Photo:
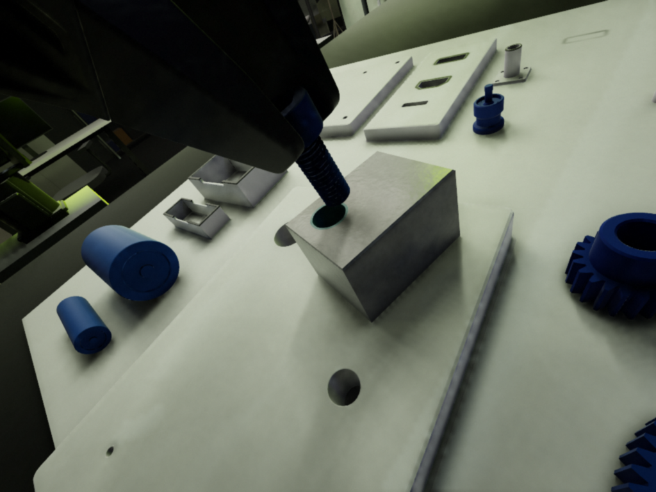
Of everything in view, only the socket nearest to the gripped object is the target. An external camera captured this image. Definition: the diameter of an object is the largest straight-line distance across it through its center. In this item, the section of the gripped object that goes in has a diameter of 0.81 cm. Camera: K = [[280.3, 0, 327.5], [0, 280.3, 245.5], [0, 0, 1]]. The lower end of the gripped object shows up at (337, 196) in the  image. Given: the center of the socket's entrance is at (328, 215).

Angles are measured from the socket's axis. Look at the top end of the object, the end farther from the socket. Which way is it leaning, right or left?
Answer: Left
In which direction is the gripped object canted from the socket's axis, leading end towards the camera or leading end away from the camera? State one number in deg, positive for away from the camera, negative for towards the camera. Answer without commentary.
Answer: 5
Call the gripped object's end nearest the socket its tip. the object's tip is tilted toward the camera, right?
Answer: no
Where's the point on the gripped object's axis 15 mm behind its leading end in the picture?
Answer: (311, 155)
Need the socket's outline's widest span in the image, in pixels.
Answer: 36
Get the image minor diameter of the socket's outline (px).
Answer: 21
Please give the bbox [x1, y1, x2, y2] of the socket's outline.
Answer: [312, 203, 345, 227]
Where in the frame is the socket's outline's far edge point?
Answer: (324, 205)
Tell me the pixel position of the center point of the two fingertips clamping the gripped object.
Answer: (312, 136)
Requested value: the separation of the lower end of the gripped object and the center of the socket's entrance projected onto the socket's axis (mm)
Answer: 4.9
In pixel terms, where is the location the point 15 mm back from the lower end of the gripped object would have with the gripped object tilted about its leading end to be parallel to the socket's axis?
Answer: (316, 148)
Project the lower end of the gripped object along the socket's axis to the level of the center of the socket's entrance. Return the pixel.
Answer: (343, 209)
